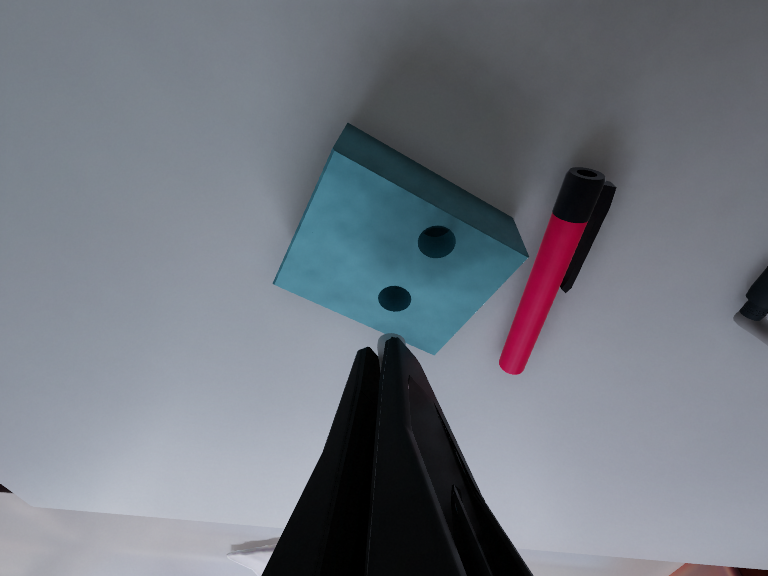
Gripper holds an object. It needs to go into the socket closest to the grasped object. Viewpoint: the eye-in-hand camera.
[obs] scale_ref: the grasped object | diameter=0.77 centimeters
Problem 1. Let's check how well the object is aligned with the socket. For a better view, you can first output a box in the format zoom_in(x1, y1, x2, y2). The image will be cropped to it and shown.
zoom_in(350, 250, 450, 350)
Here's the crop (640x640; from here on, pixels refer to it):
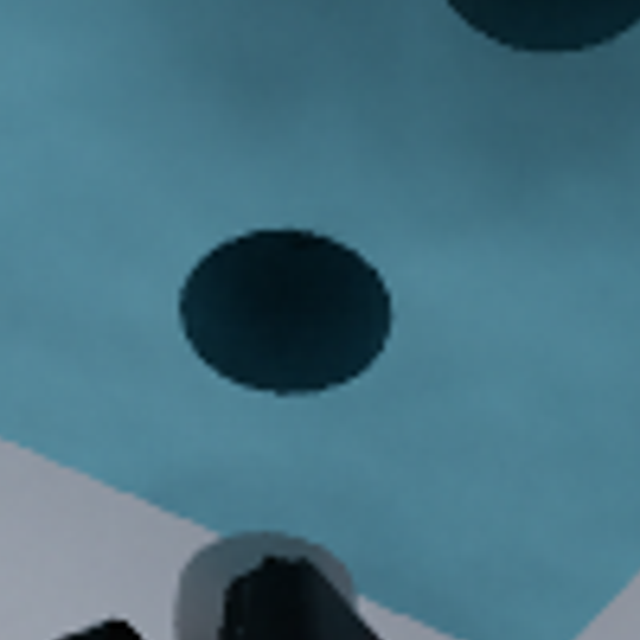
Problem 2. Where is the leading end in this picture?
(266, 594)
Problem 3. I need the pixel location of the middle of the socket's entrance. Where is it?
(285, 314)
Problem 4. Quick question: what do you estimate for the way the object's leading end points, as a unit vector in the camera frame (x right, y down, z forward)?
[0.07, -0.63, 0.77]
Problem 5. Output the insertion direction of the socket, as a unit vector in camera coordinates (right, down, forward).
[0.08, -0.61, 0.79]
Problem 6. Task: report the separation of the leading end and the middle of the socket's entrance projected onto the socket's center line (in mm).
13 mm
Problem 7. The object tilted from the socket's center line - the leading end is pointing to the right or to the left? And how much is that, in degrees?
left, 1°
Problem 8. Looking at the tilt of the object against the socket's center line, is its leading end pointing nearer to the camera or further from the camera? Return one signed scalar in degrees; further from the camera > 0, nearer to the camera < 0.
-1
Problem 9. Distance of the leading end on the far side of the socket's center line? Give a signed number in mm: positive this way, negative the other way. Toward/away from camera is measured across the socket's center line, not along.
5
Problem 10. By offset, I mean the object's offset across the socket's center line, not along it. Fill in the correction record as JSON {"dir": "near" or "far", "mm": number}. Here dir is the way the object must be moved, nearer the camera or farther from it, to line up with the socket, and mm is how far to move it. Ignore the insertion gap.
{"dir": "near", "mm": 5}
